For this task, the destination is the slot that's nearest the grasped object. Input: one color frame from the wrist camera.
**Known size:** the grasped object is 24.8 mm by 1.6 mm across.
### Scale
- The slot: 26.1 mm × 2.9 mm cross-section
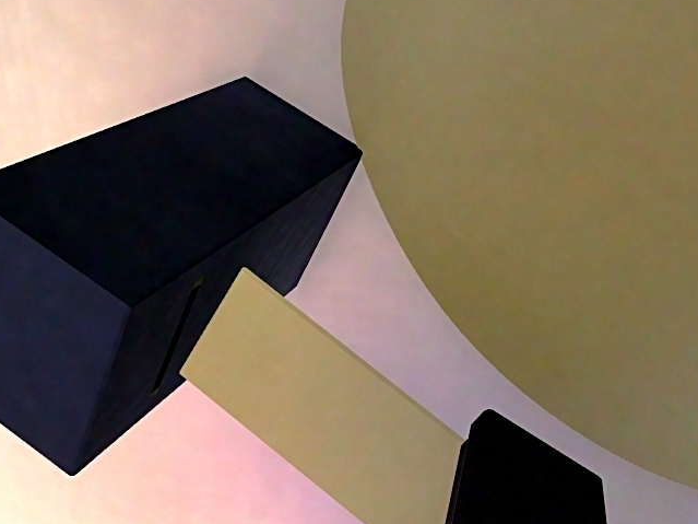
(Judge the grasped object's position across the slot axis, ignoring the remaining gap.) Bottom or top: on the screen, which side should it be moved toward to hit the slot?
bottom

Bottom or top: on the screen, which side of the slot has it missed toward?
top

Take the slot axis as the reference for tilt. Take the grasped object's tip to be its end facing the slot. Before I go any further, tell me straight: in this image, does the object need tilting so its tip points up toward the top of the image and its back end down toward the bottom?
No

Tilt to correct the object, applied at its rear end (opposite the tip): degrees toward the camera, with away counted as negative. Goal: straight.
3°

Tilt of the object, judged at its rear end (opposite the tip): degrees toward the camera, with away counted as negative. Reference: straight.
-3°

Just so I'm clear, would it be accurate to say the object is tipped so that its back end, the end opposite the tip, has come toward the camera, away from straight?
No

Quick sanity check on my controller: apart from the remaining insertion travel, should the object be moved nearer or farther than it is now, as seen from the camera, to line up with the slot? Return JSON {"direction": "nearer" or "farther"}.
{"direction": "farther"}

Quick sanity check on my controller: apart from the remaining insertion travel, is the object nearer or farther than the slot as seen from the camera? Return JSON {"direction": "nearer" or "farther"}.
{"direction": "nearer"}
